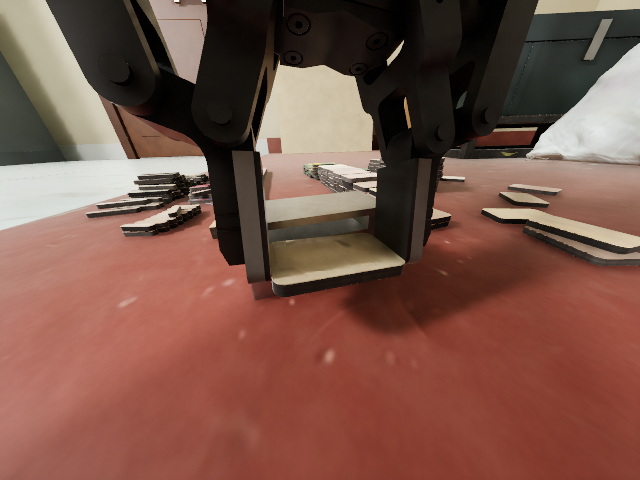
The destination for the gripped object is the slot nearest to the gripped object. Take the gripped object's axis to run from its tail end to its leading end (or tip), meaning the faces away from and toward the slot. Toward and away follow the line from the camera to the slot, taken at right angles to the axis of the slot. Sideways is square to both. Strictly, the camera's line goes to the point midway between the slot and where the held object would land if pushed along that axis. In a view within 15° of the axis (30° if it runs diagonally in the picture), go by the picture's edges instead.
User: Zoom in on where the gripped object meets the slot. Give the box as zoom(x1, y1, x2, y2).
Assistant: zoom(220, 150, 440, 370)
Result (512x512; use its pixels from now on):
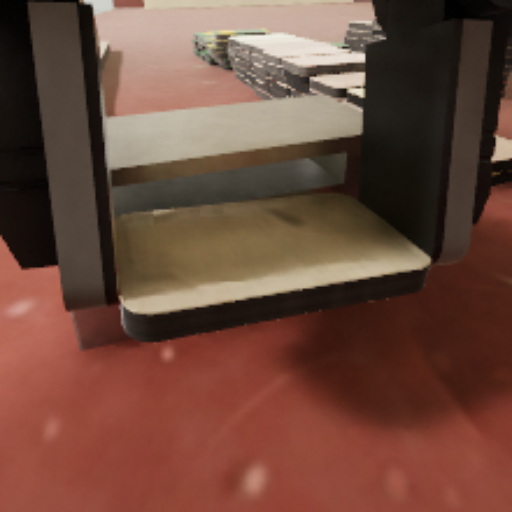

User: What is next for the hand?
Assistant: Twist the gripped object 4.0° counterclockwise, as seen from its tail end. Move the gripped object 3 mm right and 4 mm toward the camera. Then push it straight in.

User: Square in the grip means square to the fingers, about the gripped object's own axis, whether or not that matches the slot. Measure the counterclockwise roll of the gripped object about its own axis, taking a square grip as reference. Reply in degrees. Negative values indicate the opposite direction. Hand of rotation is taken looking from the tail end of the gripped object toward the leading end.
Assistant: +0.3

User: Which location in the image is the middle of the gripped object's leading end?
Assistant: [236, 213]

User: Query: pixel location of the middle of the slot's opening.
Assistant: [232, 186]

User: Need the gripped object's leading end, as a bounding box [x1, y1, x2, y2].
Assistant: [114, 191, 340, 238]

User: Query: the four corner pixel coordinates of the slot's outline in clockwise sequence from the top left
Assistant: [97, 189], [347, 152], [344, 183], [104, 224]

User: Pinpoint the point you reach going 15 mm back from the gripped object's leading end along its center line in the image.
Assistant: [264, 252]

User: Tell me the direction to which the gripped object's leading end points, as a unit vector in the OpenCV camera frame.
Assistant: [-0.31, -0.43, 0.85]

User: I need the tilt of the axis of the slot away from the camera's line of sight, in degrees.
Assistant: 29.6°

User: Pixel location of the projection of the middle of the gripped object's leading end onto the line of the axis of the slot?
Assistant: [236, 190]

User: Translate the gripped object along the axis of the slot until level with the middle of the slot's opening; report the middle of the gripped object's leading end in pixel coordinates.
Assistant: [232, 207]

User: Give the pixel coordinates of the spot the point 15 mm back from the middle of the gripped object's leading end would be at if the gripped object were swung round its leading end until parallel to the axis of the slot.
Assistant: [264, 252]
